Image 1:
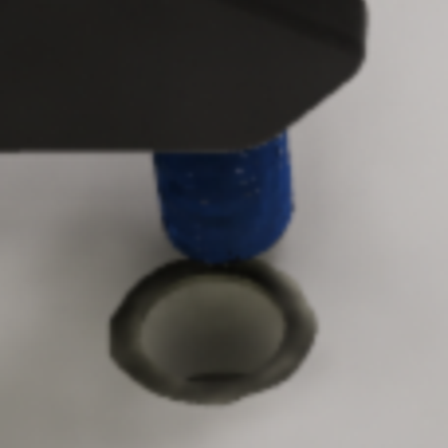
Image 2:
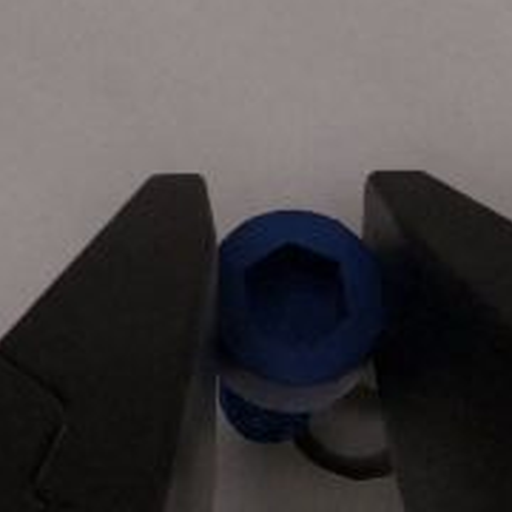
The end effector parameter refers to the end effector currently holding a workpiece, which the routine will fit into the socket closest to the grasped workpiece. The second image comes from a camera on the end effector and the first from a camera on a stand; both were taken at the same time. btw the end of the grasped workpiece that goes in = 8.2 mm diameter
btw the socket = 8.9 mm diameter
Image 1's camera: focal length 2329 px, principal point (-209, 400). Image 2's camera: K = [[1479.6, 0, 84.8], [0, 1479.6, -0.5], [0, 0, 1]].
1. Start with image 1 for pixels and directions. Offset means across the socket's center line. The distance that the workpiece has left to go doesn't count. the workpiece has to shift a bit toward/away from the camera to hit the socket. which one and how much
toward, 7.3 mm

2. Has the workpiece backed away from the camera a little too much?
Yes

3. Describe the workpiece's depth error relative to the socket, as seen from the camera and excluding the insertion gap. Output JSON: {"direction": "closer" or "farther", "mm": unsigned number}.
{"direction": "farther", "mm": 7.3}

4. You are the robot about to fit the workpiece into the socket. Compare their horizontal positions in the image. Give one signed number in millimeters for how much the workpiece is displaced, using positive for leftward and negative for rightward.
-1.5 mm

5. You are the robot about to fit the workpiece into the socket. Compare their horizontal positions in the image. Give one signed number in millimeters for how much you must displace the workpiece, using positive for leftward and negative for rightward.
+1.5 mm

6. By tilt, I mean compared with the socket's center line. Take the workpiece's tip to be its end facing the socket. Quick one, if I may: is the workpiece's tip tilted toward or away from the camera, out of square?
Away

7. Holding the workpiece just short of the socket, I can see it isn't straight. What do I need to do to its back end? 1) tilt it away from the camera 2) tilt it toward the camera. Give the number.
1

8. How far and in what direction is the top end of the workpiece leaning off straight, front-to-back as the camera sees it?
6° toward the camera
